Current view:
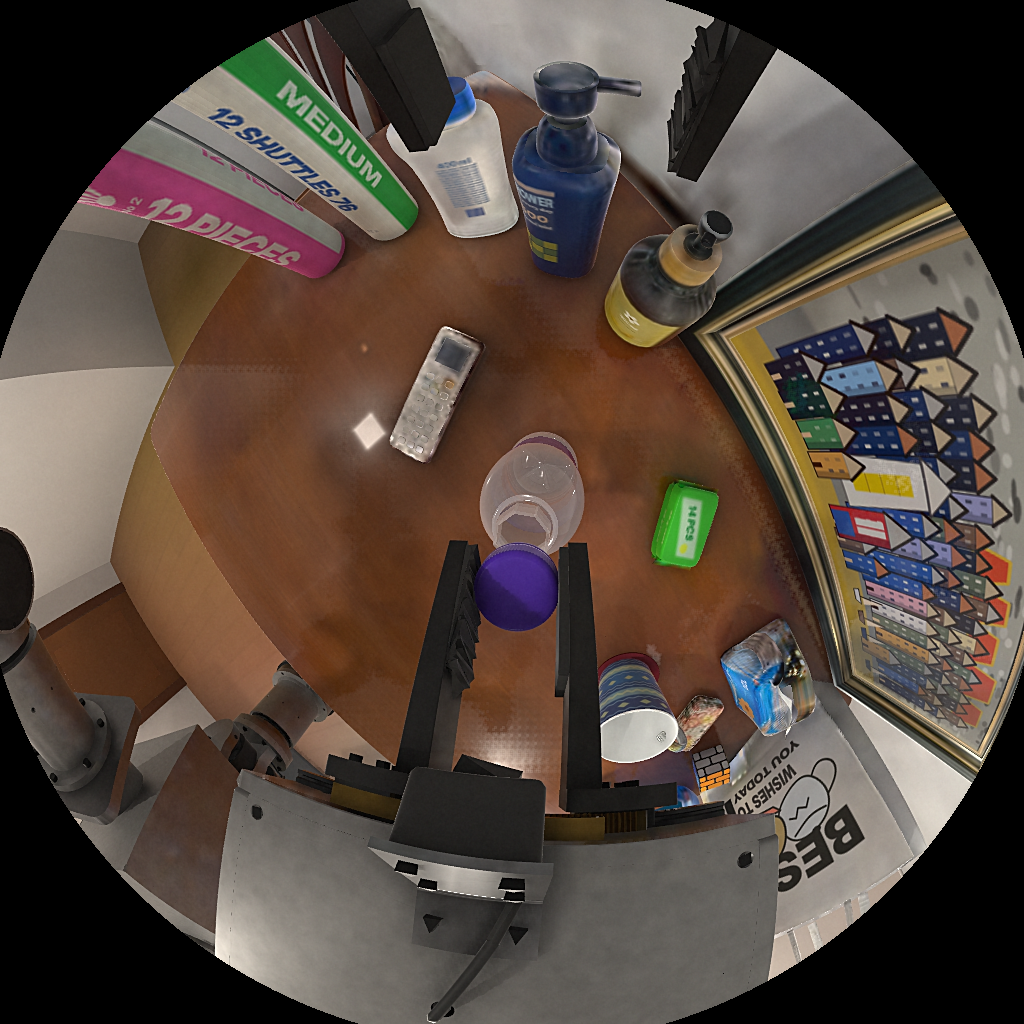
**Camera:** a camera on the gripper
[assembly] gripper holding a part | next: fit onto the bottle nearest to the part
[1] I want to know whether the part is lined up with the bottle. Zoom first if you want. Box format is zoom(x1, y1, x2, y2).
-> zoom(450, 470, 610, 630)
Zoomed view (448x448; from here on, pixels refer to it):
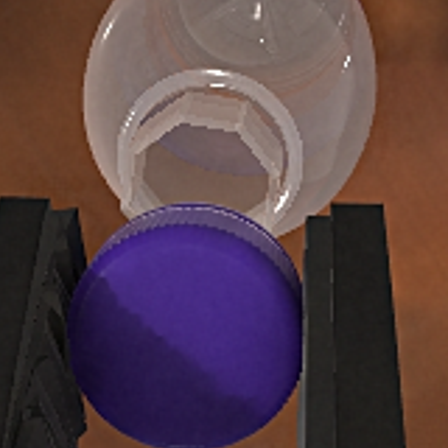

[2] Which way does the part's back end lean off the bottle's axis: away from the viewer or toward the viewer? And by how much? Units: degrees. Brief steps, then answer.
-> If it were straight, the part would be seen about 27° from end-on
It's seen about 17° from end-on
Its back end leans 27 - 17 = 10° toward the viewer, so its leading end points away from the viewer
=> Toward, 10°

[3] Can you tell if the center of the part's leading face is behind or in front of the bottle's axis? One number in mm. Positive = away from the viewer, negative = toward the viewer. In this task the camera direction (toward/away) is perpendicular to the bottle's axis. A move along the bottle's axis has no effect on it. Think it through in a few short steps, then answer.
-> Leading end at [194, 307], bottle at [198, 192]
Gap along the axis ≈ 18.0 mm
Pushed straight on, it lands at [206, 255]
Its miss has a component of 59.3 px away from the viewer
Scale that way ≈ 6.14 px/mm
Offset = 59.3 / 6.14 = 9.7 mm
=> +9.7
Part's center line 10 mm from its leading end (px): [188, 330]
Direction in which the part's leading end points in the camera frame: [0.09, -0.10, 0.99]
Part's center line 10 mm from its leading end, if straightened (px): [185, 342]
